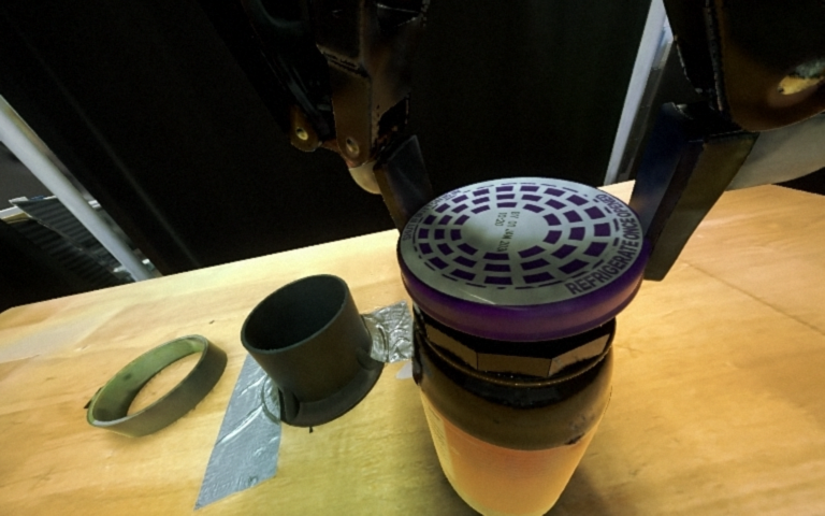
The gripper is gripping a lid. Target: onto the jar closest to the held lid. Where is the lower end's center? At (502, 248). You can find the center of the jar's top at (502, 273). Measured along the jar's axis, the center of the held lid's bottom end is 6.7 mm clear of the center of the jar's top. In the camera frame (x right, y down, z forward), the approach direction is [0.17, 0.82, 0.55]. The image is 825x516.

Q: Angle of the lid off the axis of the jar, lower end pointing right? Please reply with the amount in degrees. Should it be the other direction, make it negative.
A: 2.1
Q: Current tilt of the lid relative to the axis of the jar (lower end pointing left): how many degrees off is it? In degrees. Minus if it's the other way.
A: -2.1
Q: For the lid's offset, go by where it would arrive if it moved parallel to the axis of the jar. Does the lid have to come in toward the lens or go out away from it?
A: in
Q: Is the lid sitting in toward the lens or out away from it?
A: out
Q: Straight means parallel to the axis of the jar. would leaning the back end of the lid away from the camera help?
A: yes
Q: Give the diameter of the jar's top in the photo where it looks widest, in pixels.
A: 212
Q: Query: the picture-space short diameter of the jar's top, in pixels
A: 127
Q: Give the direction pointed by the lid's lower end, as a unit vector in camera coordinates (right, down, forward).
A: [0.23, 0.76, 0.60]
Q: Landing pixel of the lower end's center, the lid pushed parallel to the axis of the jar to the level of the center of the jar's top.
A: (501, 265)
